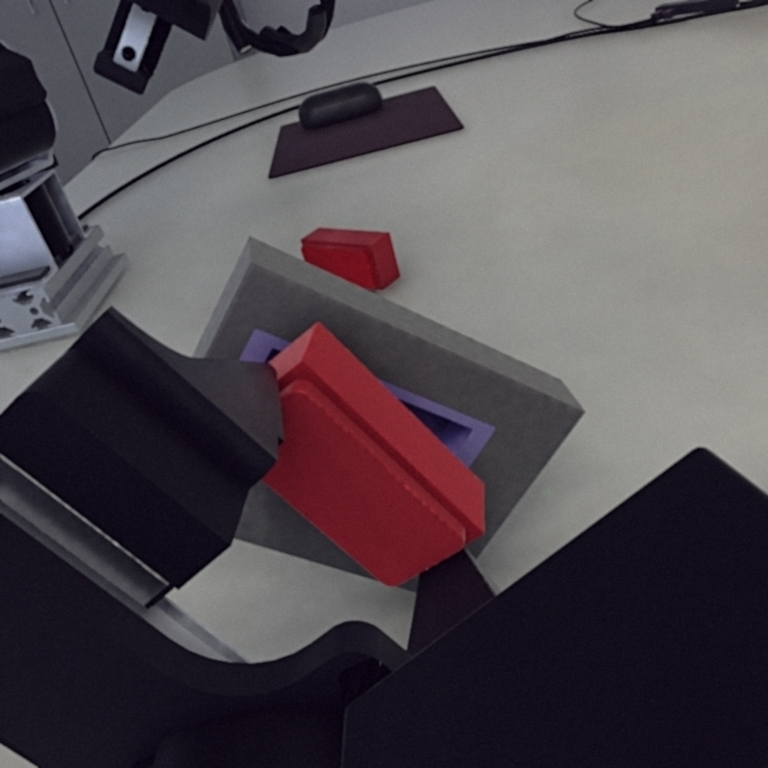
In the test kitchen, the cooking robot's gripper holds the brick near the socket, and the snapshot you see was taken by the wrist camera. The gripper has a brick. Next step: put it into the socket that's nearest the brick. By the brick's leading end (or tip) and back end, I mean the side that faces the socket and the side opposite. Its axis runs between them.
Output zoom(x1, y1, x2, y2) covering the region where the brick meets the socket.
zoom(110, 190, 580, 660)
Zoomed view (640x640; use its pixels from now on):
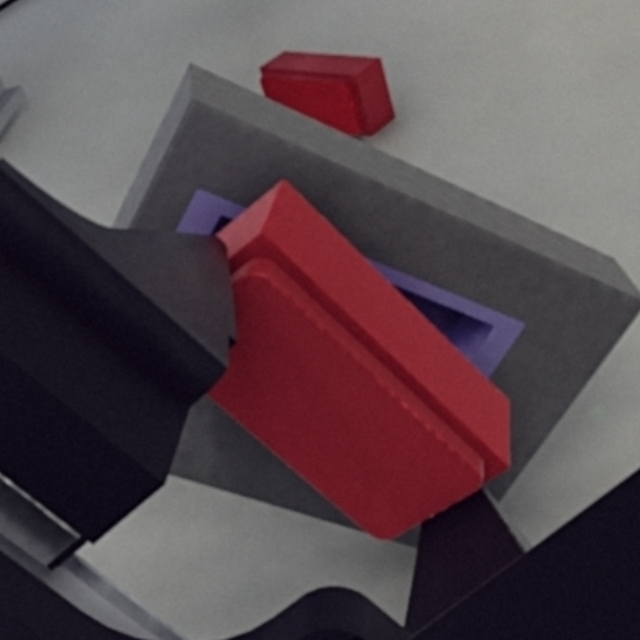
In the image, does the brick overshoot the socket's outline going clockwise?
Yes.
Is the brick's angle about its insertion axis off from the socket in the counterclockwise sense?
No.
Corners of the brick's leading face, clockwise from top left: (169, 272), (284, 178), (510, 401), (392, 472)
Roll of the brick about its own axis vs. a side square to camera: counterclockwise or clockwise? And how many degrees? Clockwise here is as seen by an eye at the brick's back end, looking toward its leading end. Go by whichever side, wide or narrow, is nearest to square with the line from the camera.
Clockwise, 35.7°
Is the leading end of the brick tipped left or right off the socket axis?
Right
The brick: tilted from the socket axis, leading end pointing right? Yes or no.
Yes
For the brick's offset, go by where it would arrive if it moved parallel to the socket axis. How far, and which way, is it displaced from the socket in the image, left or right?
3 mm right
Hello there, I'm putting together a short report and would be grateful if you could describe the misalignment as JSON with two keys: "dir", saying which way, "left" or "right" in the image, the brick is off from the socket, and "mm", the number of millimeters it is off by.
{"dir": "right", "mm": 3}
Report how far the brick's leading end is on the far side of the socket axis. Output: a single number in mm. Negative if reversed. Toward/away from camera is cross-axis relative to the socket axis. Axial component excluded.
-8
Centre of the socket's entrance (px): (328, 334)
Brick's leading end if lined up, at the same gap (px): (337, 373)
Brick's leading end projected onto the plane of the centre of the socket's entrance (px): (333, 300)
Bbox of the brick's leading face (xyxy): [169, 178, 510, 472]
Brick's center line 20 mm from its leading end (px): (327, 404)
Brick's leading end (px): (343, 338)
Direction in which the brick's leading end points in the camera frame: [0.11, -0.52, 0.85]
